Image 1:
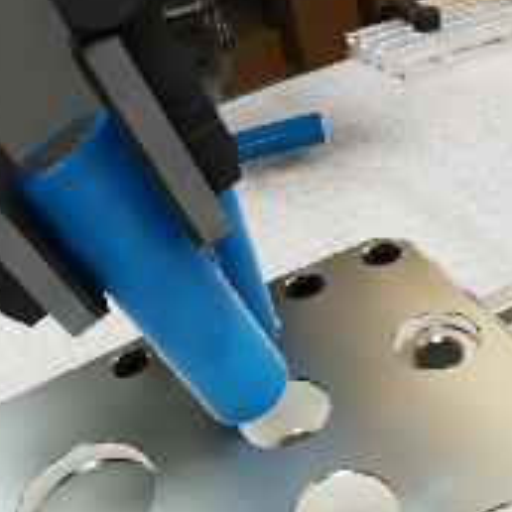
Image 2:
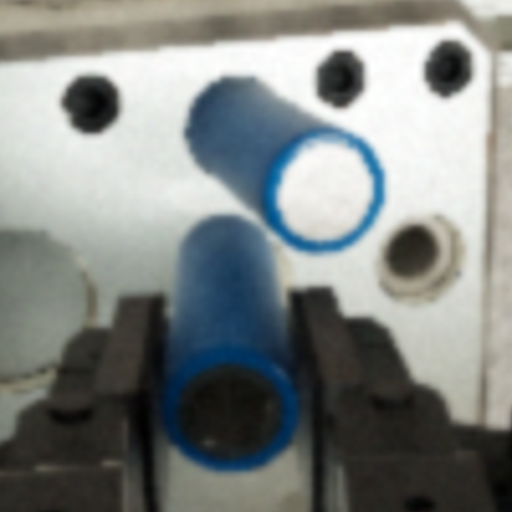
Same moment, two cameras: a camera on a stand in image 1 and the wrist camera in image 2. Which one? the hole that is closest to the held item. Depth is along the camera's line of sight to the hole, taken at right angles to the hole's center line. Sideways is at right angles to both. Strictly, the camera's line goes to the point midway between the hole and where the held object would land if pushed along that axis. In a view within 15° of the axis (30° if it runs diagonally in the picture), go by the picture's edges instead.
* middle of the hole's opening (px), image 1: [283, 411]
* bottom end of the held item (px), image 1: [249, 389]
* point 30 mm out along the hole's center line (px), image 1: [243, 292]
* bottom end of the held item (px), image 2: [226, 260]
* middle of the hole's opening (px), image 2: [245, 285]
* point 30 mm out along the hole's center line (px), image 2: [293, 341]
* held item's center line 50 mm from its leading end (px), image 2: [228, 370]
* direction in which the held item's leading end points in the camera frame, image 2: [0.01, -0.35, 0.94]
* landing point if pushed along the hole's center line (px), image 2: [221, 254]
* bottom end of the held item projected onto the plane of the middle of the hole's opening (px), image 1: [254, 400]
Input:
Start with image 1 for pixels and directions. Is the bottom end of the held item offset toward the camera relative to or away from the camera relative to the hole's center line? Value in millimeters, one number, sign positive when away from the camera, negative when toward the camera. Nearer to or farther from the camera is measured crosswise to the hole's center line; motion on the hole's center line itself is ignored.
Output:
+6.0
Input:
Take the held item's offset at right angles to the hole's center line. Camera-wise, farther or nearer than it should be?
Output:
Farther
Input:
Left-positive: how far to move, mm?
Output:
-4.9 mm
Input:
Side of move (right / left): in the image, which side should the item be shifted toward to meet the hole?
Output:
Right
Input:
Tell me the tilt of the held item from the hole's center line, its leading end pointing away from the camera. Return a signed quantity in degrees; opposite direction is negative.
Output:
+2
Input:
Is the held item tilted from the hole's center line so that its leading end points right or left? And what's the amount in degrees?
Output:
right, 14°
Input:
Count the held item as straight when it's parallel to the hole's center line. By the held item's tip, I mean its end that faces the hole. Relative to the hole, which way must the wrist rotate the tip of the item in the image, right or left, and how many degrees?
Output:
Left, 14 degrees
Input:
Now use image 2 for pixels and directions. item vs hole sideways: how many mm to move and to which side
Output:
4.5 mm, right
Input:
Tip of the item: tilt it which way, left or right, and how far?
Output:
14° to the left
